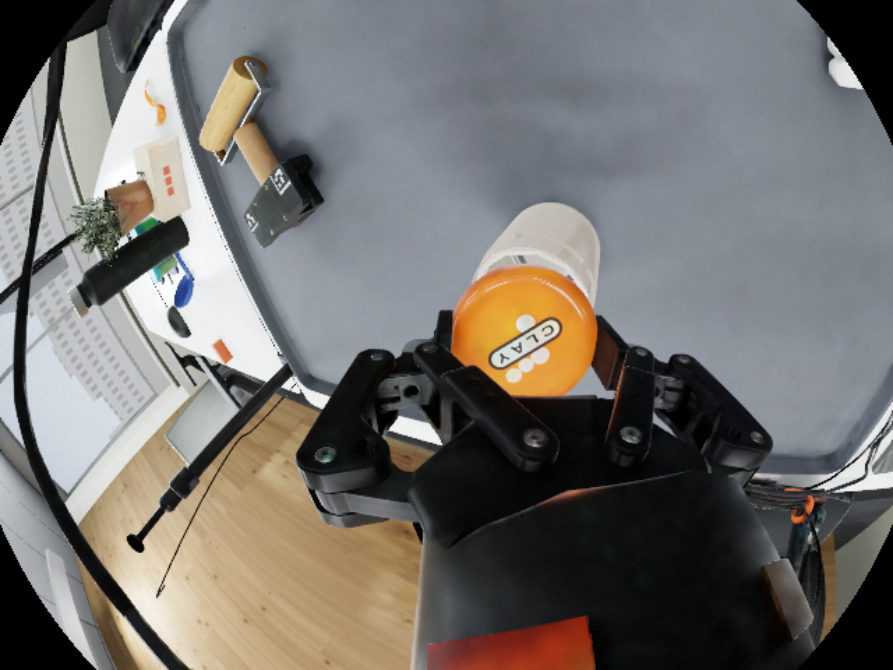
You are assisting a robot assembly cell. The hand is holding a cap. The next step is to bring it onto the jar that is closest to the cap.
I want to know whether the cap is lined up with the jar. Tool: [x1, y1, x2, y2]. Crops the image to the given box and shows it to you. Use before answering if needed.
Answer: [420, 180, 660, 420]
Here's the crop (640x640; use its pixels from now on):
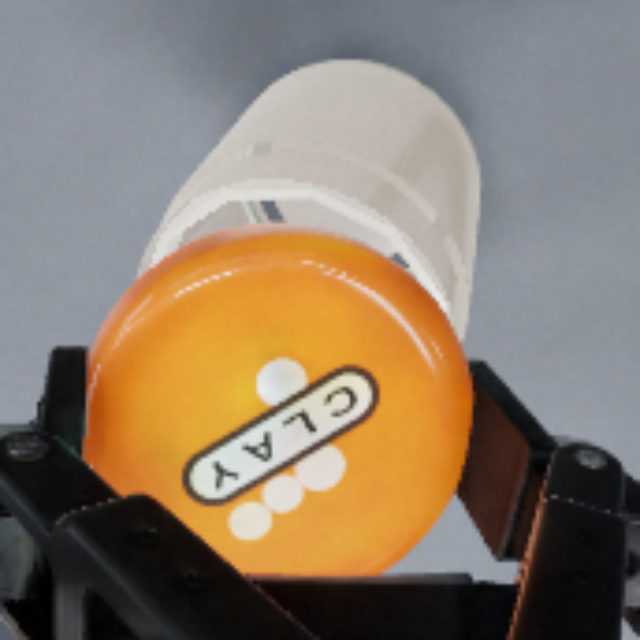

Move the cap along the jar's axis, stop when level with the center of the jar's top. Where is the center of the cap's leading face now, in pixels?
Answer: (295, 358)

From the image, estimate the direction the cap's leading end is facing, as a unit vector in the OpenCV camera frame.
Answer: [0.04, -0.36, 0.93]

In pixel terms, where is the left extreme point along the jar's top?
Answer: (143, 273)

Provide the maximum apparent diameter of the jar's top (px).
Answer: 319 px

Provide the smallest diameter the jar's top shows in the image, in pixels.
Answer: 262 px

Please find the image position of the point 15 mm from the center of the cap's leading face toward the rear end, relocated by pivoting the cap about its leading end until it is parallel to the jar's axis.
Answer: (250, 463)

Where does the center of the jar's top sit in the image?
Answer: (290, 336)

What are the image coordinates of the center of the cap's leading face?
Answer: (272, 413)

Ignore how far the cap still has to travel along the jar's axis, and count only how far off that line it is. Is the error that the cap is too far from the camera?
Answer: Yes

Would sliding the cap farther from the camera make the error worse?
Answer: Yes

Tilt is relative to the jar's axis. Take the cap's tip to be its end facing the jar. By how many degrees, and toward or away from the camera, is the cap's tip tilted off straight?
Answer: 24 degrees, away from the camera.

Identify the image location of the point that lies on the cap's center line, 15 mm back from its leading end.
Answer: (287, 444)

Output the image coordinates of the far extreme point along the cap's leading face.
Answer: (221, 576)

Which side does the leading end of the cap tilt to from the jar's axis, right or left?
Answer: Left

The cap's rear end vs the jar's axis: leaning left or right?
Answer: Right
